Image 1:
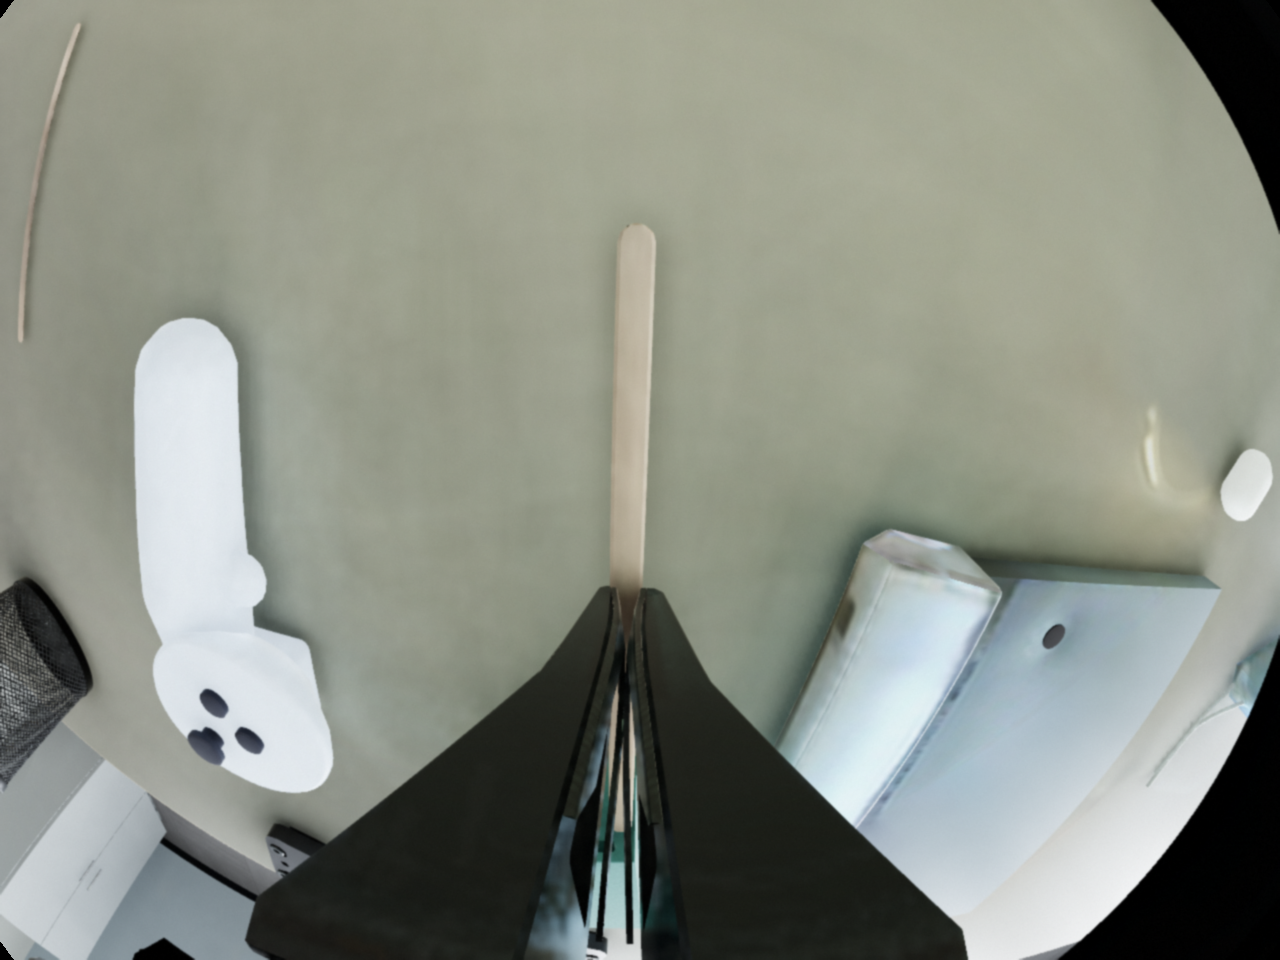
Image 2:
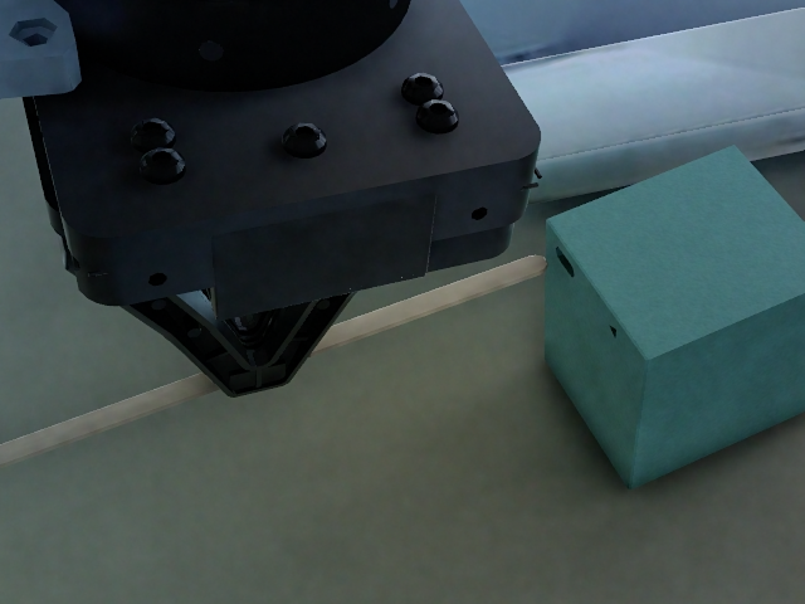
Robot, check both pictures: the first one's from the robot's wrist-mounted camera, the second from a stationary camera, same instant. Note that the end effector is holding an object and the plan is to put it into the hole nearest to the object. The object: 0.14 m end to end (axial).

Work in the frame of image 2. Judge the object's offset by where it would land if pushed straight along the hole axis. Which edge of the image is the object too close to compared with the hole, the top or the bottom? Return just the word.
top
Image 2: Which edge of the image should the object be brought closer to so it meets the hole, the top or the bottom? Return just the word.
bottom
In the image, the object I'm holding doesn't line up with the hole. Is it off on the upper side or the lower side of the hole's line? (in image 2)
upper
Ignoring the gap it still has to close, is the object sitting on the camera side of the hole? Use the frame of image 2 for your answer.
No
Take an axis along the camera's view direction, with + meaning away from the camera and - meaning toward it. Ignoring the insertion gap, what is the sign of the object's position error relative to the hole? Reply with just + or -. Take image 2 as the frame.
+
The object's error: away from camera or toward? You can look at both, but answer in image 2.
Away from the camera.
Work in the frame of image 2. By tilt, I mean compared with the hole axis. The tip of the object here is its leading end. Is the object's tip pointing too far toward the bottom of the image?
Yes
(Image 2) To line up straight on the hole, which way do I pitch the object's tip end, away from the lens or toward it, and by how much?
Away from the lens, 4°
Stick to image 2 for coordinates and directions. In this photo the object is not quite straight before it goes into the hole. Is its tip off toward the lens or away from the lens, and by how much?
Toward the lens, 4°
